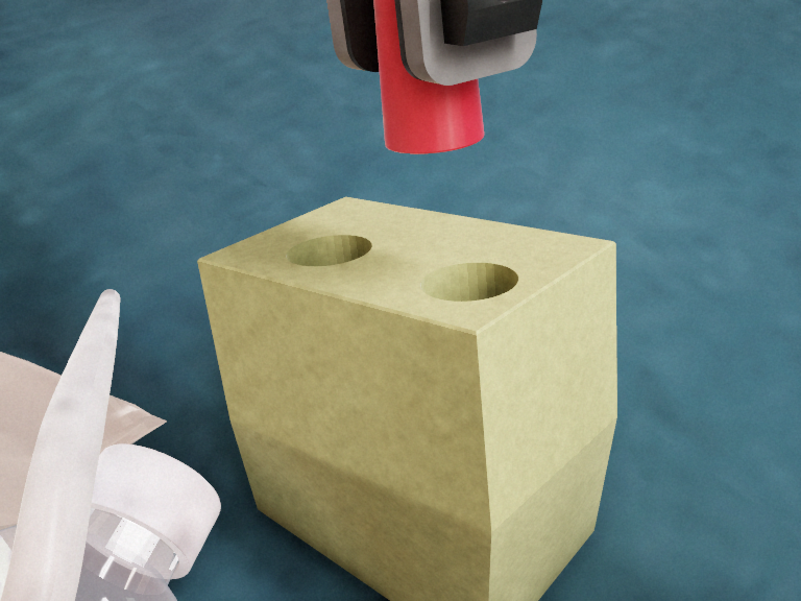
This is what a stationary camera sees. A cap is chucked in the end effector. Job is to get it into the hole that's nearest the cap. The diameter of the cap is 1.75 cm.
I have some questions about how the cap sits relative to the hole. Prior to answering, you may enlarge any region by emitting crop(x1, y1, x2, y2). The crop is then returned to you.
crop(310, 50, 630, 370)
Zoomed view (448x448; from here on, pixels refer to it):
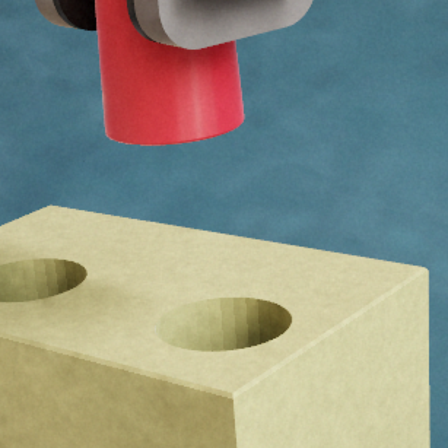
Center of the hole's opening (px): (223, 323)
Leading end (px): (174, 126)
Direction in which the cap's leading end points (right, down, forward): [0.11, 0.91, 0.40]
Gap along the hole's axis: 27.4 mm
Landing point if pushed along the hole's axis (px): (192, 326)
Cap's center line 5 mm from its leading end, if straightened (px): (171, 87)
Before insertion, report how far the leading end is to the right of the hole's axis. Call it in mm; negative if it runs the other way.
-4.1
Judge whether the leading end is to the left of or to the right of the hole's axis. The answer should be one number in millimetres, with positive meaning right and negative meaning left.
-4.1
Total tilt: 0°
